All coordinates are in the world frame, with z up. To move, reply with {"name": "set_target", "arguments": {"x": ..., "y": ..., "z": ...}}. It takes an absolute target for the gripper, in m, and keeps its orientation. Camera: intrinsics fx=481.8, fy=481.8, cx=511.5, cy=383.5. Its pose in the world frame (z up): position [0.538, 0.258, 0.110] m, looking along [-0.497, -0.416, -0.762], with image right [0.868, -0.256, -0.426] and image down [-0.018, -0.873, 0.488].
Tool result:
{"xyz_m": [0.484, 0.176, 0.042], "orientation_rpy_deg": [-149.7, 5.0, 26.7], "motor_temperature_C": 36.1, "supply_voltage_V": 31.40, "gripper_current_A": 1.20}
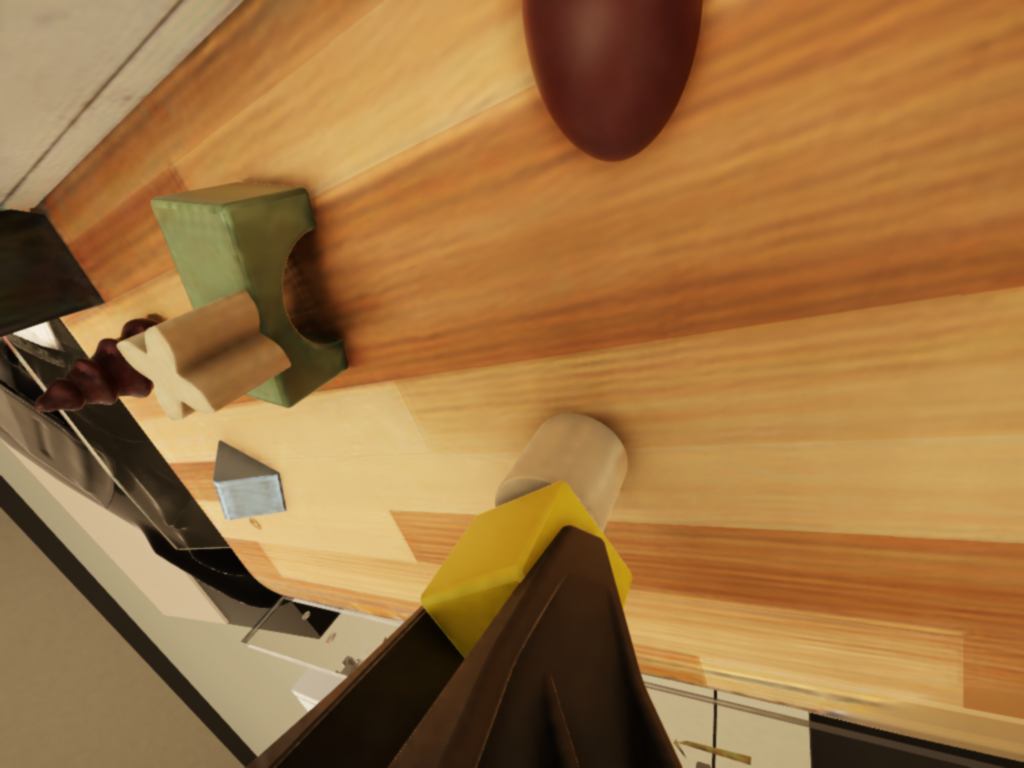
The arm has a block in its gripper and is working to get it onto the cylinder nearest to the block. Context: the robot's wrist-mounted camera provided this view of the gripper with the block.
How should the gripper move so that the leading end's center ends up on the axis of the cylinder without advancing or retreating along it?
{"name": "set_target", "arguments": {"x": 0.481, "y": 0.178, "z": 0.042}}
